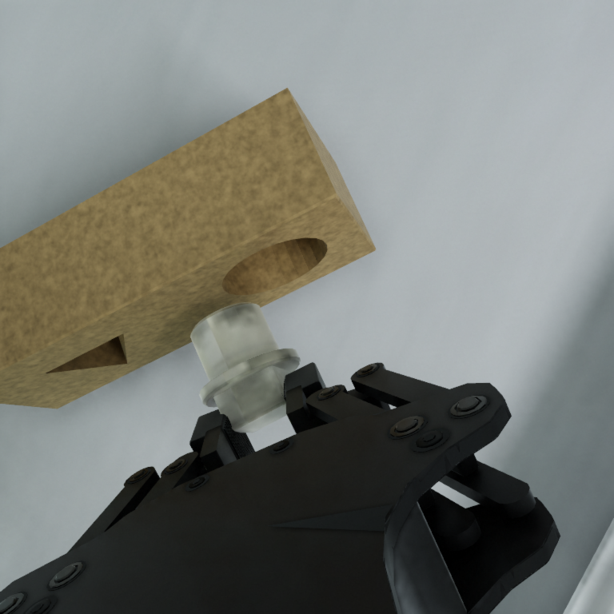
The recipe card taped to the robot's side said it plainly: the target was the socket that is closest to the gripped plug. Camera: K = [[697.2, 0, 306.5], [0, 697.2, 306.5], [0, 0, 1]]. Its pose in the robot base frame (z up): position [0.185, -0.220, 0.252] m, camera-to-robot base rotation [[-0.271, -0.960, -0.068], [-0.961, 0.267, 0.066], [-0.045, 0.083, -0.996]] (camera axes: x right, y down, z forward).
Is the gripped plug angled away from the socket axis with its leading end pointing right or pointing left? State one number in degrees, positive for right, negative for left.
-3

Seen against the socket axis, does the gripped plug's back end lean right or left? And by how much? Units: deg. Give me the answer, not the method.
3 degrees right

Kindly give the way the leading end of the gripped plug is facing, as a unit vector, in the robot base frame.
[0.92, 0.20, -0.33]

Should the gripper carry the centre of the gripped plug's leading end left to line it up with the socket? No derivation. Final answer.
no

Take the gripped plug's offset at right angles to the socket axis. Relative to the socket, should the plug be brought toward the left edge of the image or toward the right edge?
It should be brought toward the right edge.

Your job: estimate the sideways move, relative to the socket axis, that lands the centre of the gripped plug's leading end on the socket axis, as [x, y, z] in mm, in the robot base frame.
[1.5, -17.1, -2.9]

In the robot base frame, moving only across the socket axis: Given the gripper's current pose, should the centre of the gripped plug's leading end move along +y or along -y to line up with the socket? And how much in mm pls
17.1 mm -y
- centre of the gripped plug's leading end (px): (224, 319)
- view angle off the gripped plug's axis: 72 degrees
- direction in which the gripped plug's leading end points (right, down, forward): [-0.43, -0.86, 0.28]
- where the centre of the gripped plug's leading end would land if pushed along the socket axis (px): (213, 291)
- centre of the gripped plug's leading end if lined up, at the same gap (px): (286, 295)
